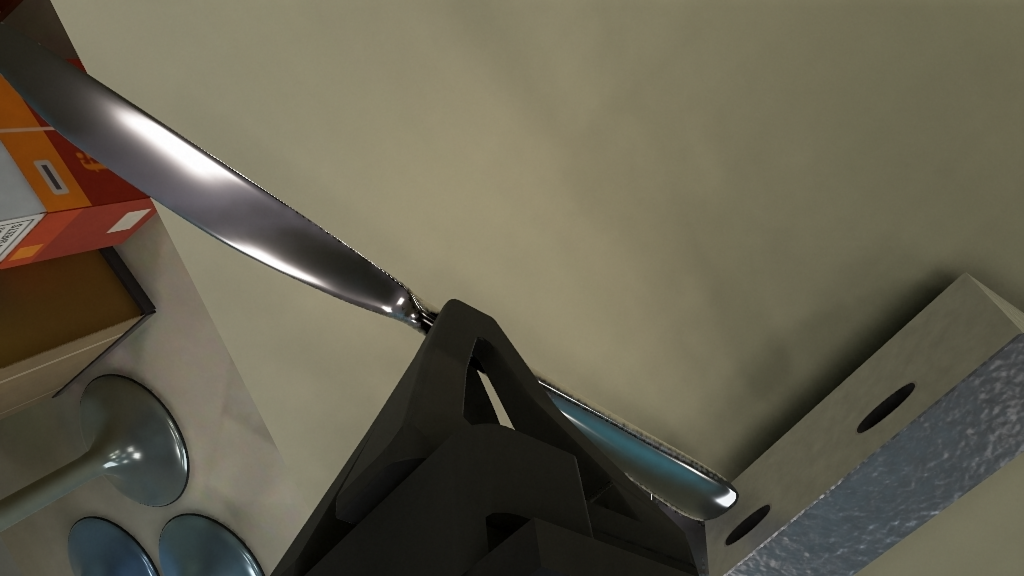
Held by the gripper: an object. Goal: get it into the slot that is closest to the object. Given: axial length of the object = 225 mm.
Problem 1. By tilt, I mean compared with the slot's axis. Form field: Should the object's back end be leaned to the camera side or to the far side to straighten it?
The back end should be leaned 12° to the far side.
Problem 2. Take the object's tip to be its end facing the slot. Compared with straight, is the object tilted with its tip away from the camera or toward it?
It's tilted with its tip away from the camera.
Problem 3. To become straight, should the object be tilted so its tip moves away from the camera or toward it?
It should be tilted so its tip moves toward the camera.
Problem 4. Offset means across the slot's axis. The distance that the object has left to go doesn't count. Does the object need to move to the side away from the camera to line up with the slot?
No
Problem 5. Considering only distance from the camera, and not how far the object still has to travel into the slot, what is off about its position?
It is too far from the camera
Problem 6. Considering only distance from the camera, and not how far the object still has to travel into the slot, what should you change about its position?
Move it closer to the camera
